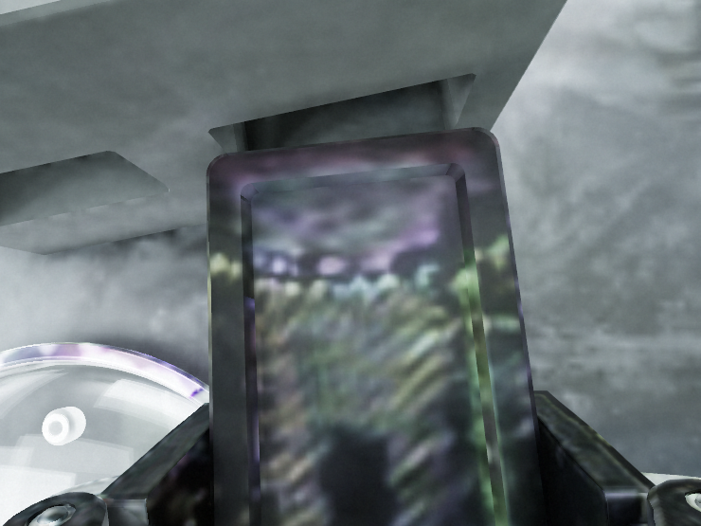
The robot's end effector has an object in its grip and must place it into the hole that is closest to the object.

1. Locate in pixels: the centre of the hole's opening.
(344, 132)
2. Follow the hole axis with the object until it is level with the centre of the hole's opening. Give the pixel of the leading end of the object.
(342, 117)
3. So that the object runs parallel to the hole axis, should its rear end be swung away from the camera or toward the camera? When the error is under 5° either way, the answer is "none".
none
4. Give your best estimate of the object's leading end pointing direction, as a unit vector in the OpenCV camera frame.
[-0.06, -0.98, 0.18]
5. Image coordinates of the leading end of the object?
(352, 167)
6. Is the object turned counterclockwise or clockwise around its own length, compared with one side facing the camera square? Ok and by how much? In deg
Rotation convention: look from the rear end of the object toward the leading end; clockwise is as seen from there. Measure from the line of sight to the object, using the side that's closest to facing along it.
Counterclockwise, 2.1°
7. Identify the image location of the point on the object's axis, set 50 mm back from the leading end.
(370, 418)
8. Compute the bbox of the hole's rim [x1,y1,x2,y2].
[205, 72, 477, 175]
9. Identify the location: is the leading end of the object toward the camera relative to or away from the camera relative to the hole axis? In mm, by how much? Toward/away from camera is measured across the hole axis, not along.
Toward, 7.3 mm
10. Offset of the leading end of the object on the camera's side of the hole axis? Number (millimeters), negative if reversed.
+7.3
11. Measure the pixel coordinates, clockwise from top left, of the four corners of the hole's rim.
(205, 129), (477, 72), (452, 133), (246, 175)
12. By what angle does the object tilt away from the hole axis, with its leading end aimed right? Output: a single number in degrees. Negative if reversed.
+6.1
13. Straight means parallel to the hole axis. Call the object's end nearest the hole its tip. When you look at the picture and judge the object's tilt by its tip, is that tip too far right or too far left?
The tip is too far right.
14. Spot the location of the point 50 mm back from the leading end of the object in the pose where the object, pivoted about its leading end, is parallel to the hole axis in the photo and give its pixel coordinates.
(398, 413)
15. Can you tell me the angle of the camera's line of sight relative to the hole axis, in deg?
66.2°
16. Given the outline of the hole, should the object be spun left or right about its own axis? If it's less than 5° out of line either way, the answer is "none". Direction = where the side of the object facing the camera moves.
none
